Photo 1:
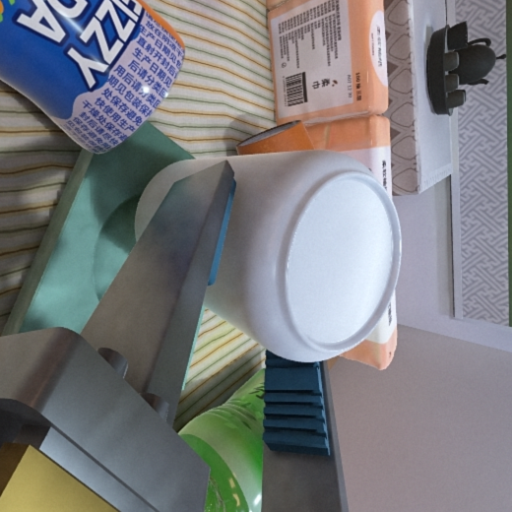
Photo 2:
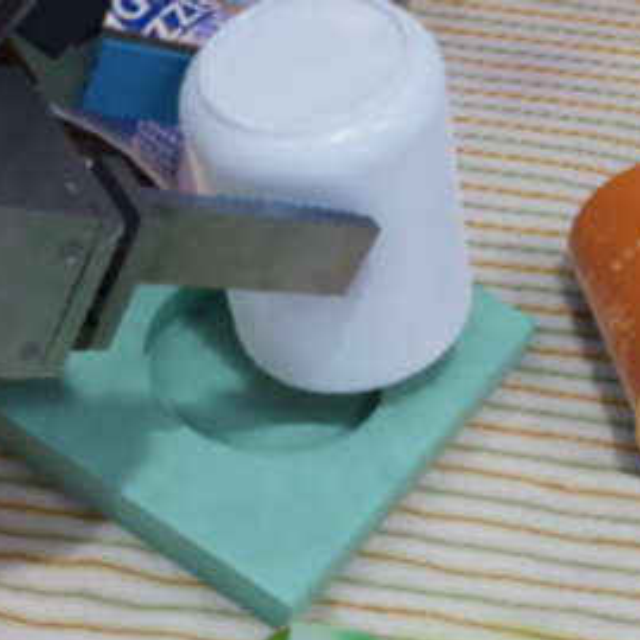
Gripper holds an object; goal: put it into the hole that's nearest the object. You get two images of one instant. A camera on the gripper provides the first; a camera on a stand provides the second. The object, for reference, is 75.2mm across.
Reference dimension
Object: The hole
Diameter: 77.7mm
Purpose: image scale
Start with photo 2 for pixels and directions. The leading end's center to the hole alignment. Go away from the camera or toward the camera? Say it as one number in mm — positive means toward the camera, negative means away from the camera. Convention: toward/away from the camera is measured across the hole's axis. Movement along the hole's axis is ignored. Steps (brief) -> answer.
Photo 2: leading end at (352, 302), hole at (266, 355)
Photo 1: leading end at (192, 221), hole at (152, 257)
Let g be the gap along the axis, d the offset away from photo 2's camera, and s the offset to the right in photo 2
s ≈ 23.5 mm
In photo 2 it looks 20.9 mm out along the axis: 0.66 g + 0.75 d - 0.03 s = 20.9
In photo 1 it looks 18.5 mm out along the axis: 0.65 g - 0.27 d + 0.71 s = 18.5
Solving: g = 10.8 mm, d = 19.3 mm
=> 19.3

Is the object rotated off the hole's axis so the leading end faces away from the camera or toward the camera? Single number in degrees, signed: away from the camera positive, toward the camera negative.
3

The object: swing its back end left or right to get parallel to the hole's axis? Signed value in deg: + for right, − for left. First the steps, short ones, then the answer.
Leading end at (352, 302)
50 mm back along its center line: (329, 186)
If it were straight, that would be at (377, 184)
The difference has a component of 47.1 px left
At about 3.45 px/mm, that's 47.1 / 3.45 = 13.7 mm
Its back end leans asin(13.7 / 50) = 16° that way, so its leading end points right
=> 16

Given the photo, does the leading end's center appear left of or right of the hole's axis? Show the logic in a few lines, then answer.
Leading end at (352, 302), hole at (266, 355)
Gap along the axis ≈ 10.8 mm
Pushed straight in, it lands at (347, 324)
Its miss has a component of 73.8 px right
Scale that way ≈ 3.14 px/mm
Offset = 73.8 / 3.14 = 23.5 mm
=> Right
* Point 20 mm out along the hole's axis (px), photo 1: (176, 263)
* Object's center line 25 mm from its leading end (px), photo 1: (216, 228)
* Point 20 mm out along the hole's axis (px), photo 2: (273, 312)
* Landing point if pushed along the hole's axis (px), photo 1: (180, 220)

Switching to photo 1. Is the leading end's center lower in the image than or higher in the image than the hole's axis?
Higher
